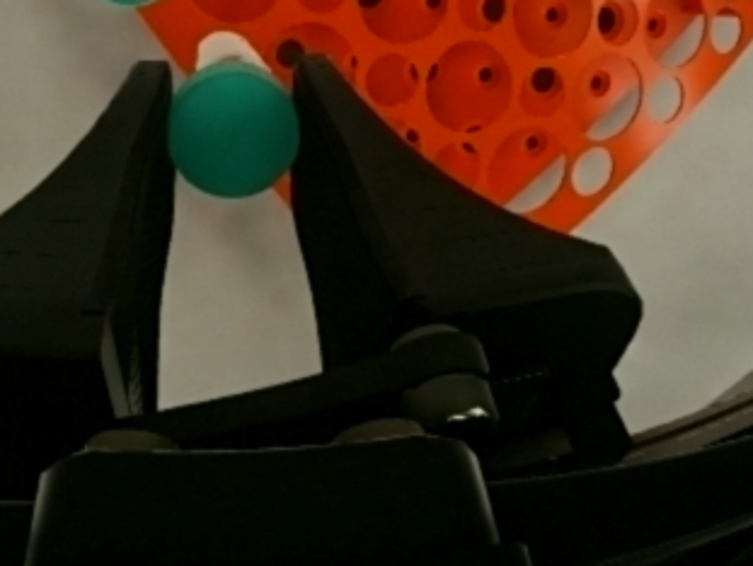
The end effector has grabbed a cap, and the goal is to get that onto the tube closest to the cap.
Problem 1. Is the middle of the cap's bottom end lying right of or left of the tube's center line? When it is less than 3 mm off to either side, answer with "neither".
neither
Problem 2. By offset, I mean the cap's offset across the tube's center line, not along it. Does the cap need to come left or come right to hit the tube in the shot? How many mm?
Right, 1.7 mm
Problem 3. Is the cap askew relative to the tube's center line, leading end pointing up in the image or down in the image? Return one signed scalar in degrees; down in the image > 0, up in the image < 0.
0
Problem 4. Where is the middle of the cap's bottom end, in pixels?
(232, 123)
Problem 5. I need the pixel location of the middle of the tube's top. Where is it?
(235, 91)
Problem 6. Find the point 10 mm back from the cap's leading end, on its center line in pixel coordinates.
(233, 136)
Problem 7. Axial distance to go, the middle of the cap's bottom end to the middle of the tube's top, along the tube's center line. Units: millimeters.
Unclear when looking along the axis: roughly 19 to 35 mm. A side view would settle it.
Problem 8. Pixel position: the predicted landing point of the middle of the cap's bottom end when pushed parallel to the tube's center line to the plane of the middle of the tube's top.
(227, 93)
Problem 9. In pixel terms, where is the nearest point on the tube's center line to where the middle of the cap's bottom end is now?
(242, 120)
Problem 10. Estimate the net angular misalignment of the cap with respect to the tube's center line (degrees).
0°
